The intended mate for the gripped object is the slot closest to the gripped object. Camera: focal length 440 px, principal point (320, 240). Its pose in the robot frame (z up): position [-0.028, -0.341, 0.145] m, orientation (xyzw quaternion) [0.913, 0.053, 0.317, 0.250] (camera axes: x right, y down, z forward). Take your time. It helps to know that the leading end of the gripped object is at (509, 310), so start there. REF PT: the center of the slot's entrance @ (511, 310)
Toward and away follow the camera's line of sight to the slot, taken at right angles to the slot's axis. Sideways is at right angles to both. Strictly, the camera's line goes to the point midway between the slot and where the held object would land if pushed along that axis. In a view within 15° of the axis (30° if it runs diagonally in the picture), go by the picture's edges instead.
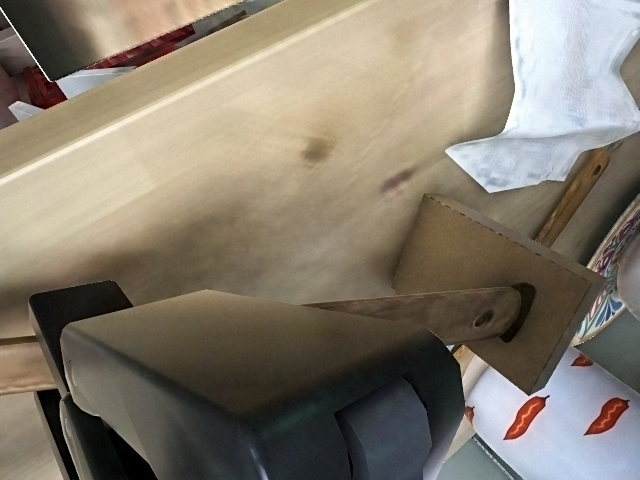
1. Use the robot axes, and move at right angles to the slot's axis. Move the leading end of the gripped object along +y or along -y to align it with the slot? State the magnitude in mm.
0.7 mm -y
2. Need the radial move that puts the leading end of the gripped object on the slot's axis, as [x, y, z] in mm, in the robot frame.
[0.0, -0.7, 0.0]
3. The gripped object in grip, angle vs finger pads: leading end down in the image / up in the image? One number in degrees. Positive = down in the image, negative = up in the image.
+1
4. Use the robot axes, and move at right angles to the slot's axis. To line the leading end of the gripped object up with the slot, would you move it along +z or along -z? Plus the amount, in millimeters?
0.0 mm
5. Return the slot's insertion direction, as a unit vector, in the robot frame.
[1.00, 0.00, 0.00]
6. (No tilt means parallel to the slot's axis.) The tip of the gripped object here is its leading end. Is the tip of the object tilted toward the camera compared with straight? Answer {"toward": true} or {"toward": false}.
{"toward": true}
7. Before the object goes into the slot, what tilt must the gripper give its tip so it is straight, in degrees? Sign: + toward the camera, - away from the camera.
-6°
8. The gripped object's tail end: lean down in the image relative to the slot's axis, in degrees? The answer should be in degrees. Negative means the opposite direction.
-7
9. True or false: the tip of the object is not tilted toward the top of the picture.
True
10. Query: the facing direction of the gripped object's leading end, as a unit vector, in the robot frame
[0.99, 0.01, 0.17]
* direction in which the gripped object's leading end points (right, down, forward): [0.88, 0.01, 0.48]
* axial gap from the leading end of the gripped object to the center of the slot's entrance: 2.9 mm
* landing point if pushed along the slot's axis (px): (512, 309)
